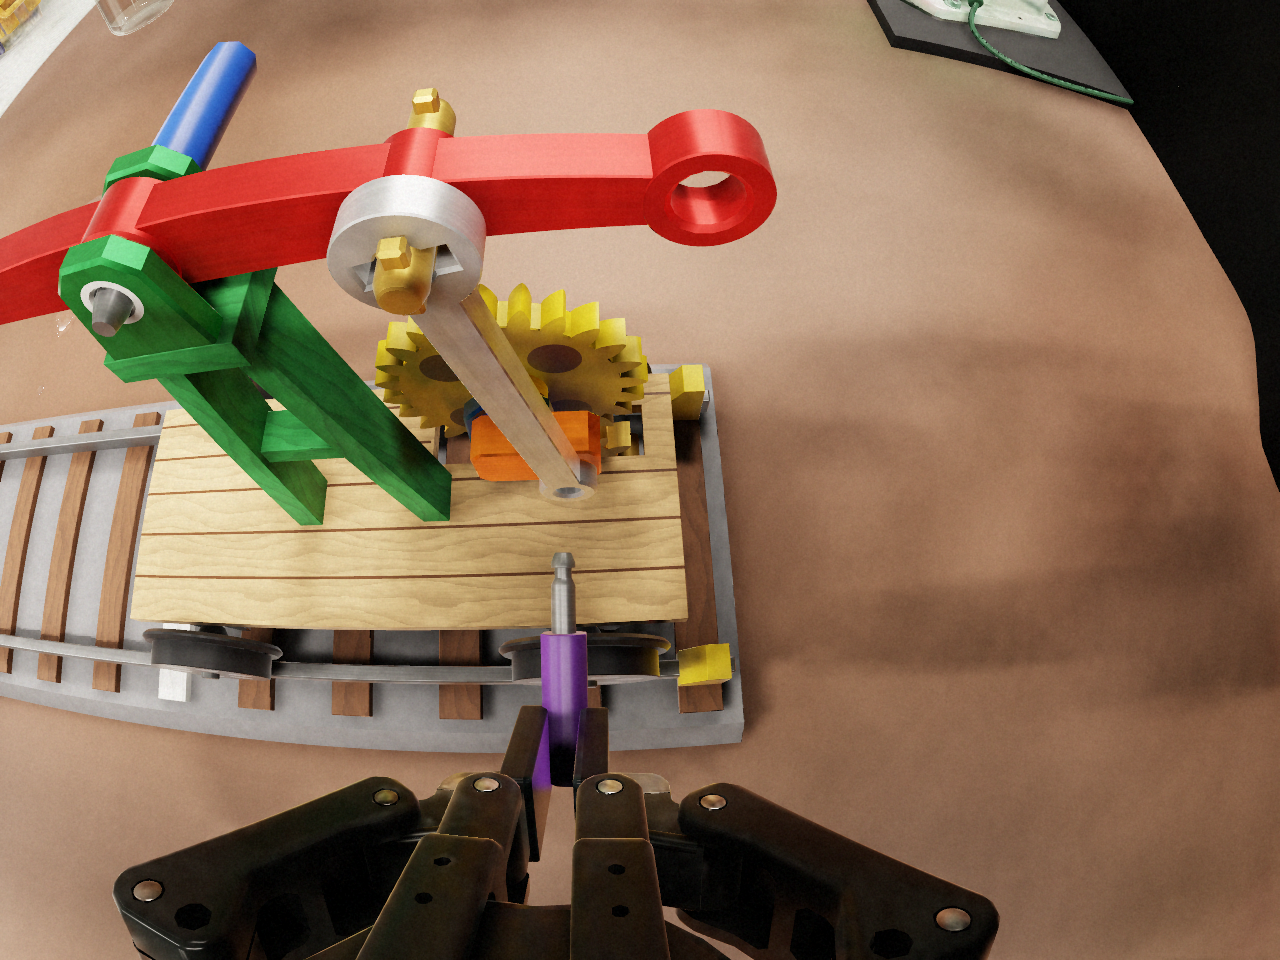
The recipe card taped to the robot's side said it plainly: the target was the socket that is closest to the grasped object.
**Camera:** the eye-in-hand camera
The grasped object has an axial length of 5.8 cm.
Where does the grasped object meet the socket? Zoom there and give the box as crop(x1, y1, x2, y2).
crop(440, 430, 710, 700)
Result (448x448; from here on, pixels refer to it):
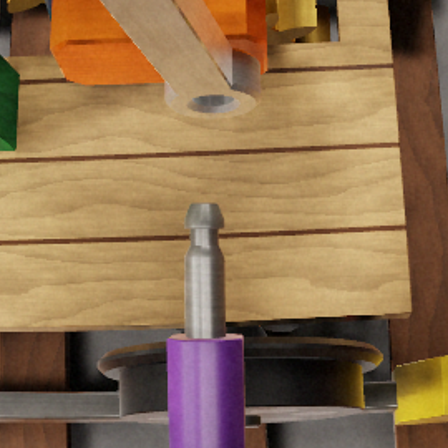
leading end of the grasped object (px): [204, 203]
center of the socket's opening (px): [213, 103]
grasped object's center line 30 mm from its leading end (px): [206, 405]
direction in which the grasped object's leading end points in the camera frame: [-0.01, -0.99, 0.13]
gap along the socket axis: 16.8 mm
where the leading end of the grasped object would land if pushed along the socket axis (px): [201, 96]
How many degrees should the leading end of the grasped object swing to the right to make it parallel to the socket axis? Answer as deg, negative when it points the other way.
-1.1
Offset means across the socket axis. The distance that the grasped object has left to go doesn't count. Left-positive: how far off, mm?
1.7 mm
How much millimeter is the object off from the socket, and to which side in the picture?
1.7 mm to the left
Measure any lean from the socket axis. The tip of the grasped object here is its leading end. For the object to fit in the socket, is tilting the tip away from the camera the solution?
Yes
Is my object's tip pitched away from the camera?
No.
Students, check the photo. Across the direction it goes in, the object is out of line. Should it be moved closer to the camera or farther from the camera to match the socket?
Farther
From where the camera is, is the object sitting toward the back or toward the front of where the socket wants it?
front
